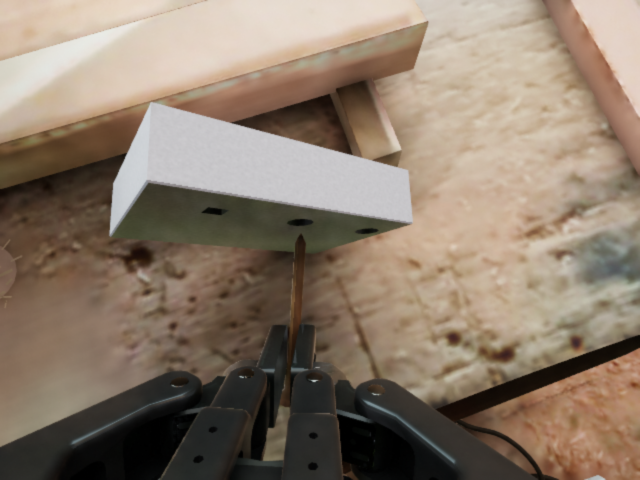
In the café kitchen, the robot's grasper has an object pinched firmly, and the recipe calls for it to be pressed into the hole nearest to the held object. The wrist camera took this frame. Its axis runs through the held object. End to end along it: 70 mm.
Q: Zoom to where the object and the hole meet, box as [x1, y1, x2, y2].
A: [240, 200, 350, 310]
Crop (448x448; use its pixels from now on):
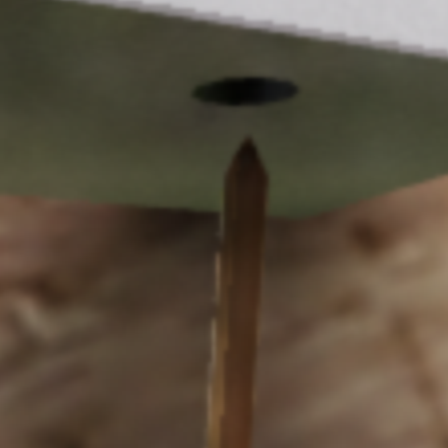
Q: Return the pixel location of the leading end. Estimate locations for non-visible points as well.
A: [248, 133]
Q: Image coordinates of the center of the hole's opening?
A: [245, 91]
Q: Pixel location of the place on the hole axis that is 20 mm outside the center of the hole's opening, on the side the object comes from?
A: [251, 298]
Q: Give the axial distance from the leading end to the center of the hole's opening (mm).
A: 2.7
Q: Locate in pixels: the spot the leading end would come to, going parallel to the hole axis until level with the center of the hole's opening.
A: [247, 106]
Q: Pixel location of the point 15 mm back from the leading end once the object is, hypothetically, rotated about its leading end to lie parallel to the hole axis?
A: [253, 282]
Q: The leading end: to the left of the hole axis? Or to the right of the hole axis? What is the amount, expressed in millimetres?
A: 0.2 mm right
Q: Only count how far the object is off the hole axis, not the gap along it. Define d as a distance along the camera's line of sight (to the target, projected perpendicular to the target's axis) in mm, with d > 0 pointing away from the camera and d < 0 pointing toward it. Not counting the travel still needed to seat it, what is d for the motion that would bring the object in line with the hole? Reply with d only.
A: -5.8
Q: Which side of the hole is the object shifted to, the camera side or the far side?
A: The far side, 5.8 mm.
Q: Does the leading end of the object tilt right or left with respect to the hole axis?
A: Right
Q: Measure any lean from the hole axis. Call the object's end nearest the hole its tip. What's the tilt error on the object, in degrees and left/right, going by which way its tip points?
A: 5.3° right
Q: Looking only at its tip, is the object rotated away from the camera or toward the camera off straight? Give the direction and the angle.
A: Toward the camera, 15.7°
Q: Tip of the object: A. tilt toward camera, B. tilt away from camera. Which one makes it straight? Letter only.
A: B
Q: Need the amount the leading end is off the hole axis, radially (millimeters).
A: 5.8
